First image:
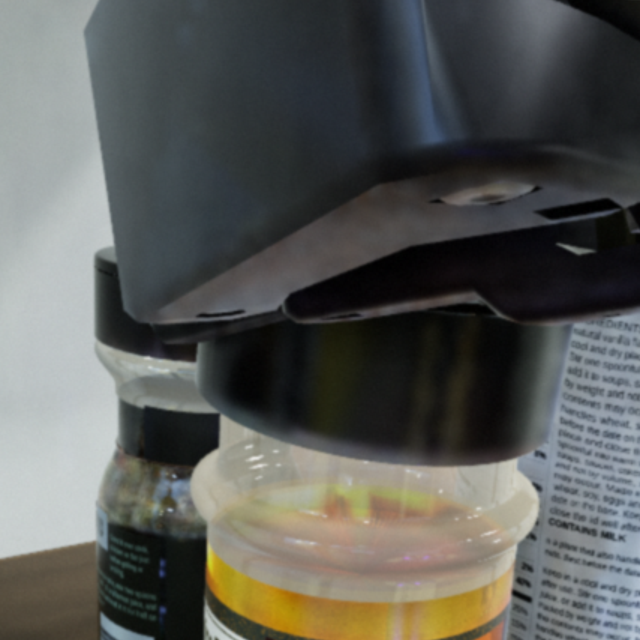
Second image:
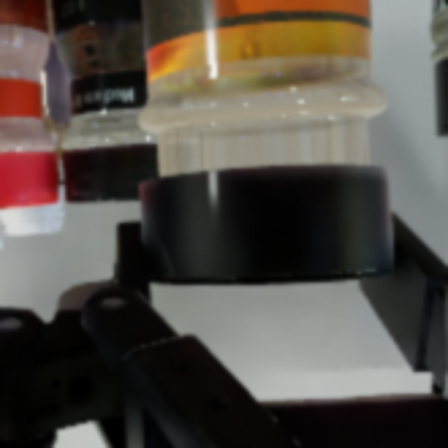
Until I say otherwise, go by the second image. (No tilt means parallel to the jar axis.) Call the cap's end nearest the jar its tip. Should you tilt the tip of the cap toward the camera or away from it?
toward
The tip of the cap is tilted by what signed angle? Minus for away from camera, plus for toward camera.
-5°
